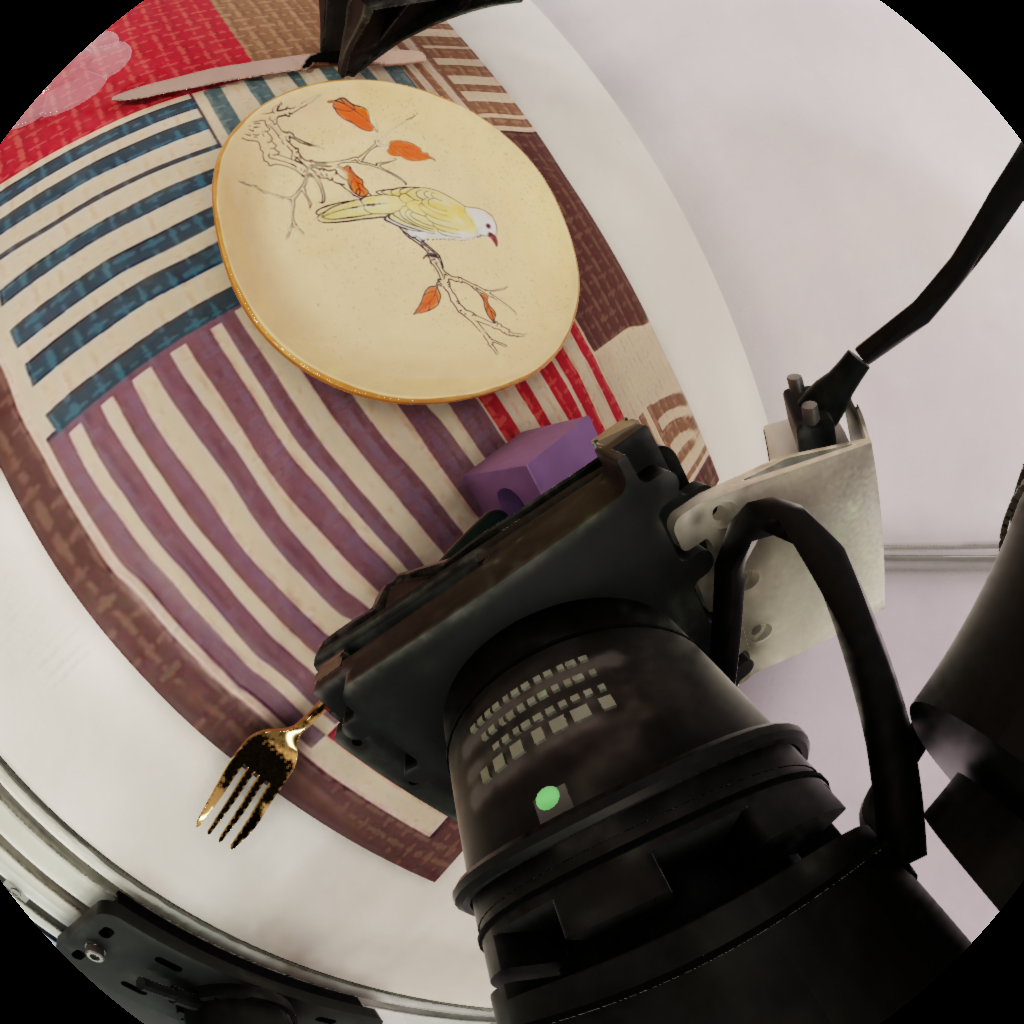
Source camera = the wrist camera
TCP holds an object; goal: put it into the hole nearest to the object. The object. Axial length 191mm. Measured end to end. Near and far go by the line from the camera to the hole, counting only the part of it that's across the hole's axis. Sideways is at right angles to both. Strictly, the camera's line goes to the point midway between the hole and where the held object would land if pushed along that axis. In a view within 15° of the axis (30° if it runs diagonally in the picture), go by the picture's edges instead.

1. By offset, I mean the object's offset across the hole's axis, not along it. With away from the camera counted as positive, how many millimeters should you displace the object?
-6.7 mm
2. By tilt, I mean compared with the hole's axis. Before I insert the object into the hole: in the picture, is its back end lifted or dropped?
Dropped
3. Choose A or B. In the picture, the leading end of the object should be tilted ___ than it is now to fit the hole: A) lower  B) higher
A
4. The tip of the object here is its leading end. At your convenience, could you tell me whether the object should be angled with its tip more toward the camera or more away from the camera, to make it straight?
Away
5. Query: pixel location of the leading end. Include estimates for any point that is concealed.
(506, 515)
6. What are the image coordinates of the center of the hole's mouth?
(513, 507)
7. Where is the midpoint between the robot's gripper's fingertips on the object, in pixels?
(431, 591)
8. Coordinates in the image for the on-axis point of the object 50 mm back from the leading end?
(432, 591)
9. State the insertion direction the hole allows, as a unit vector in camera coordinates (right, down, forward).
[0.65, -0.56, 0.52]
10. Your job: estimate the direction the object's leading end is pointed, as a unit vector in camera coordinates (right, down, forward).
[0.61, -0.64, 0.46]
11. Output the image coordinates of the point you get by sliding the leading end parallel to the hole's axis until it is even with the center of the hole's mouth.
(508, 513)
